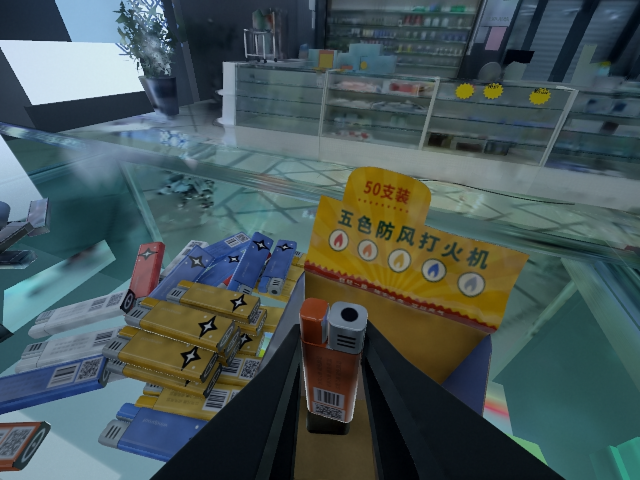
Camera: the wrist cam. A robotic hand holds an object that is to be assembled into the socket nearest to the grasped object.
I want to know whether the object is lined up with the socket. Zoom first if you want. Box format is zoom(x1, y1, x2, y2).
zoom(220, 300, 400, 480)
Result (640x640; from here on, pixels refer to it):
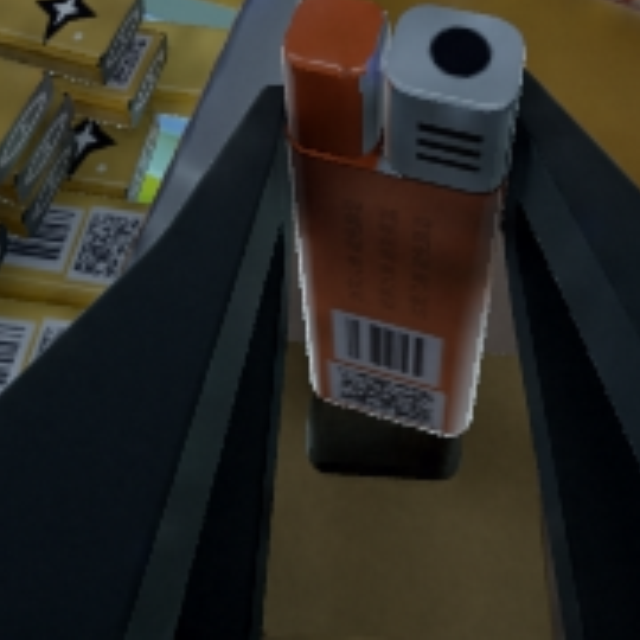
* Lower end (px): (394, 376)
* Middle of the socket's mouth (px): (384, 431)
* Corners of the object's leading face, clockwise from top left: (327, 316), (480, 357), (467, 444), (305, 396)
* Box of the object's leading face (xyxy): [305, 316, 480, 444]
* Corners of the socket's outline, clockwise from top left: (310, 383), (458, 392), (463, 482), (304, 472)
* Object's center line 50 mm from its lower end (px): (397, 206)
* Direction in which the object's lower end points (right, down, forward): [0.02, 0.80, 0.60]
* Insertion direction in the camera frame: [-0.05, 0.80, 0.60]
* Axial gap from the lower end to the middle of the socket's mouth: 21.4 mm
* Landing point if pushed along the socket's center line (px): (384, 429)
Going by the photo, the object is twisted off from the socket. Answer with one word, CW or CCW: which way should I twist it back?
CCW
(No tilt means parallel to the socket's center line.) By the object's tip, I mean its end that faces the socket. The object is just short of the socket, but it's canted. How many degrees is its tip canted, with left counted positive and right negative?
-4°
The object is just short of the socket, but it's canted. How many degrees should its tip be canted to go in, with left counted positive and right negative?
+4°
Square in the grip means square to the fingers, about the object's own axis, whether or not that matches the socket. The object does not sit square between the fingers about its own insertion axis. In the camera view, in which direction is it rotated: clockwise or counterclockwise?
Clockwise
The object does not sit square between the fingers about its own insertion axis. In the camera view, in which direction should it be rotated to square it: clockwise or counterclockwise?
Counterclockwise
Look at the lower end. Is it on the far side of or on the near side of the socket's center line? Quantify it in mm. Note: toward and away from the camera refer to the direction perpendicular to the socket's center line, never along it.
Far side, 0.3 mm
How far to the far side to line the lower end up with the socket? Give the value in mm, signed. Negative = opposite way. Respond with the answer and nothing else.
-0.3
